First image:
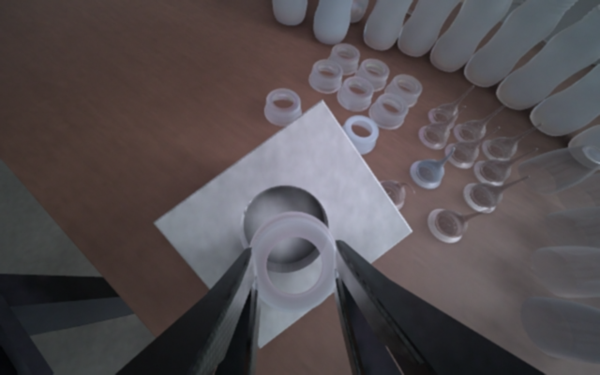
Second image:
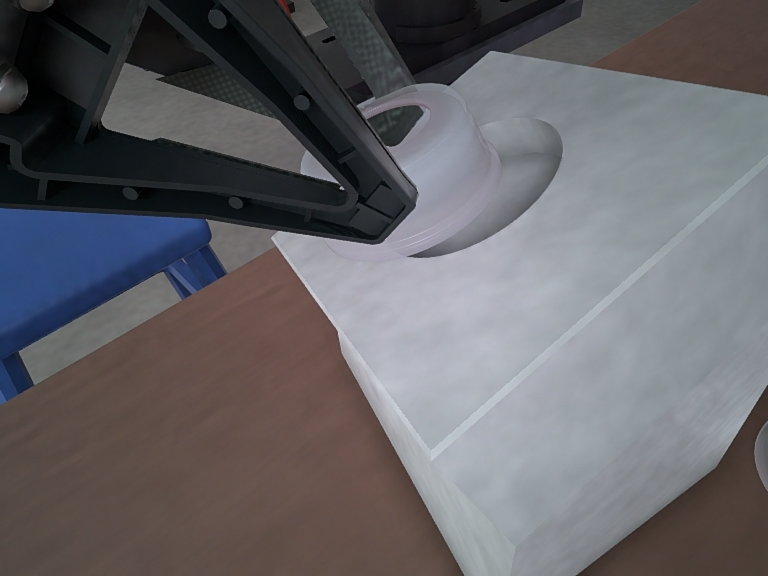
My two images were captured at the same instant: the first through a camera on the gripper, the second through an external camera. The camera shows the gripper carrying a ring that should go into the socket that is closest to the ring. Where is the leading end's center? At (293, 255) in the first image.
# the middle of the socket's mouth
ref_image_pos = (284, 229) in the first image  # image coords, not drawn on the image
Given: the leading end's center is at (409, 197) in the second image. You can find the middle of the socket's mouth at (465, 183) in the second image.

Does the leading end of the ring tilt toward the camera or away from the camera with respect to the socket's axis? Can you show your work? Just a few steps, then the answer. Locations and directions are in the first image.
Leading end at (293, 255)
10 mm back along its center line: (294, 260)
If it were straight, that would be at (294, 263)
The difference has a component of 3.1 px toward the camera
At about 2.11 px/mm, that's 3.1 / 2.11 = 1.5 mm
Its tail end leans asin(1.5 / 10) = 9° that way, so its leading end points away from the camera
Final answer: away

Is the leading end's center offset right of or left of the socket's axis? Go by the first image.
right

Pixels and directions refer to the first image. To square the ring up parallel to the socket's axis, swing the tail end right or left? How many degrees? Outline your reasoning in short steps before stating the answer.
Leading end at (293, 255)
10 mm back along its center line: (294, 260)
If it were straight, that would be at (294, 263)
The difference has a component of 0.2 px left
At about 2.18 px/mm, that's 0.2 / 2.18 = 0.1 mm
Its tail end leans asin(0.1 / 10) = 1° that way, so its leading end points right
Final answer: right, 1 deg

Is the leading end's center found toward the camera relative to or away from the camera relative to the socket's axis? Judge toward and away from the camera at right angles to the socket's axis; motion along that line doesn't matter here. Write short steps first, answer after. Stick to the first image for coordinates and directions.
The first image: leading end at (293, 255), socket at (284, 229)
The second image: leading end at (409, 197), socket at (465, 183)
Let g be the gap along the axis, d the offset away from the first image's camera, and s the offset to the right in the first image
s ≈ 2.7 mm
In the first image it looks 13.0 mm out along the axis: 0.26 g + 0.96 d - 0.04 s = 13.0
In the second image it looks 4.4 mm out along the axis: 0.86 g + 0.12 d - 0.49 s = 4.4
Solving: g = 4.9 mm, d = 12.3 mm
Final answer: away
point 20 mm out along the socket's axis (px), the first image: (285, 242)
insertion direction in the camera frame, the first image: [-0.09, -0.07, 0.99]
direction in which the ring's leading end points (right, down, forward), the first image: [-0.06, 0.08, 0.99]
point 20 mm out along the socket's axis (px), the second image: (423, 115)
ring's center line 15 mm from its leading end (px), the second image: (384, 143)
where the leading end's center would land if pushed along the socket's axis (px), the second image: (419, 212)
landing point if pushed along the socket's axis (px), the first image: (292, 251)
